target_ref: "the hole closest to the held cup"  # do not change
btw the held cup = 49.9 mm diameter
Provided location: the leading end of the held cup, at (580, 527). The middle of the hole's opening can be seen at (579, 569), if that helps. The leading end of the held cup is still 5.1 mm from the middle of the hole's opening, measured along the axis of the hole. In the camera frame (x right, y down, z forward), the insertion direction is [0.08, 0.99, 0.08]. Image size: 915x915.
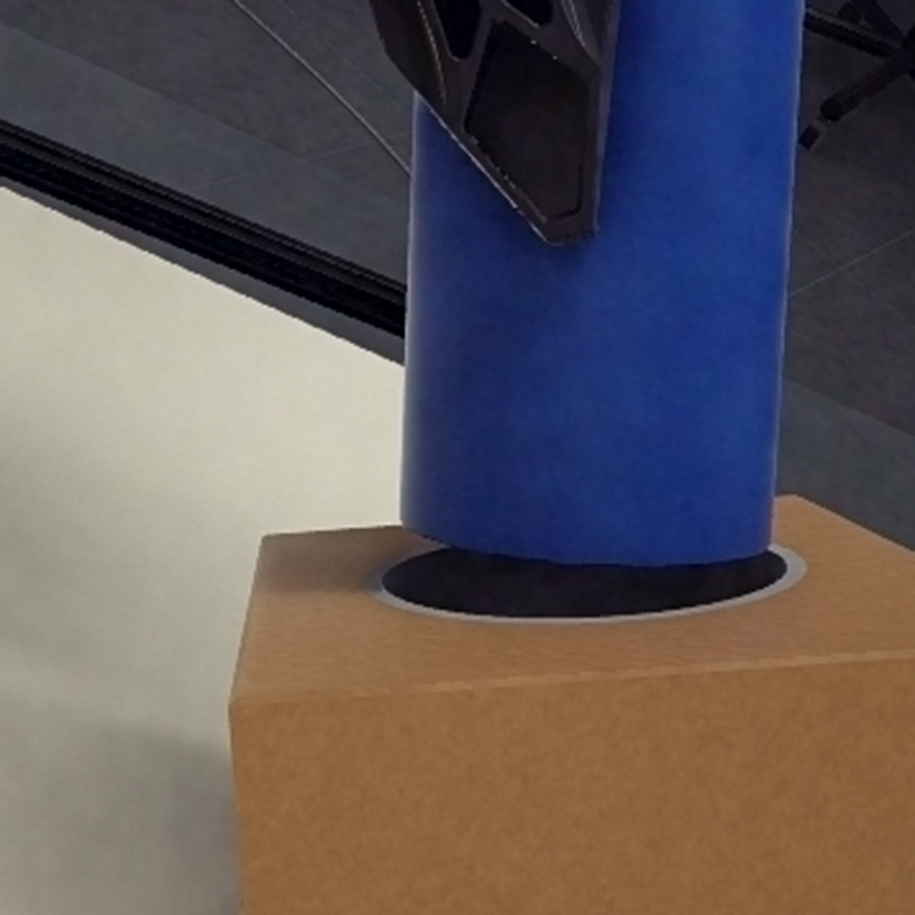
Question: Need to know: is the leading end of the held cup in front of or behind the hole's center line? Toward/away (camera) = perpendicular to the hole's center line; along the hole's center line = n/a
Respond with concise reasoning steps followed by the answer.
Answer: Leading end at (580, 527), hole at (579, 569)
Gap along the axis ≈ 5.1 mm
Pushed straight in, it lands at (583, 564)
Its miss has a component of 4.9 px away from the viewer
Scale that way ≈ 1.56 px/mm
Offset = 4.9 / 1.56 = 3.1 mm
Answer: behind
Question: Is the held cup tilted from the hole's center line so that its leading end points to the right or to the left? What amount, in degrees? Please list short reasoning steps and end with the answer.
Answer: Leading end at (580, 527)
30 mm back along its center line: (591, 309)
If it were straight, that would be at (566, 309)
The difference has a component of 24.6 px to the right
At about 7.5 px/mm, that's 24.6 / 7.5 = 3.3 mm
Its rear end leans asin(3.3 / 30) = 6° that way, so its leading end points to the left
Answer: left, 6°
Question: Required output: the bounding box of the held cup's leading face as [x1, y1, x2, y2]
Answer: [399, 495, 771, 567]
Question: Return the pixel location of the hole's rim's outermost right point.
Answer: (785, 561)
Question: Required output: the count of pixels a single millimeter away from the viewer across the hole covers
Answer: 1.6
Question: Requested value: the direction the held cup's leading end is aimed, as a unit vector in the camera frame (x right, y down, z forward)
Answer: [-0.03, 1.00, 0.09]
